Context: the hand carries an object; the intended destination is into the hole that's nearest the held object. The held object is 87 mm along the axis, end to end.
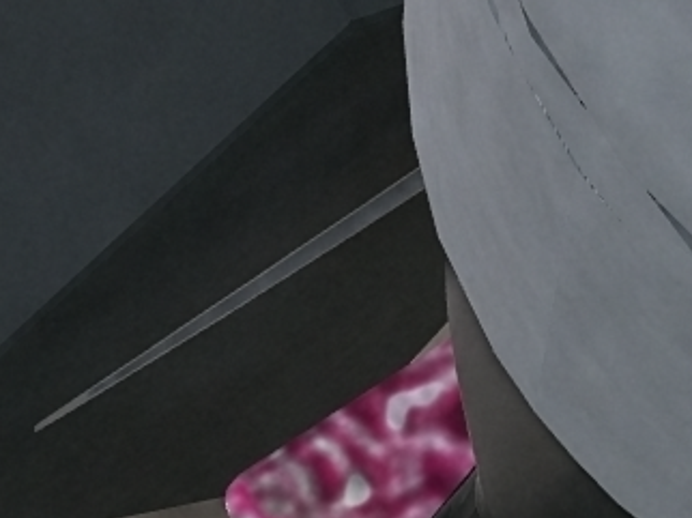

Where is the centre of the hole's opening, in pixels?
[330, 239]
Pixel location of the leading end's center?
[437, 345]
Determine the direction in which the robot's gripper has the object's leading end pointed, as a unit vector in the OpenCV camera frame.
[-0.58, -0.76, 0.30]
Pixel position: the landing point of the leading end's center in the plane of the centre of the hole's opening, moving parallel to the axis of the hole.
[339, 220]
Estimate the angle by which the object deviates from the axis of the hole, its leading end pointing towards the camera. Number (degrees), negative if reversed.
0
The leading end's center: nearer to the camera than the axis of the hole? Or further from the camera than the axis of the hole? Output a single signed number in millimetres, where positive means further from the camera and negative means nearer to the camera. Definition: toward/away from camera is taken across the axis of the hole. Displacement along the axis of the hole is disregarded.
-3.4
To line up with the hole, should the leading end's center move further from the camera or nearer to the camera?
further
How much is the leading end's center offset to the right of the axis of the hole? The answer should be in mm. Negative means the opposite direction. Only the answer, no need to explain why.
1.9
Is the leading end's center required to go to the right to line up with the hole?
no
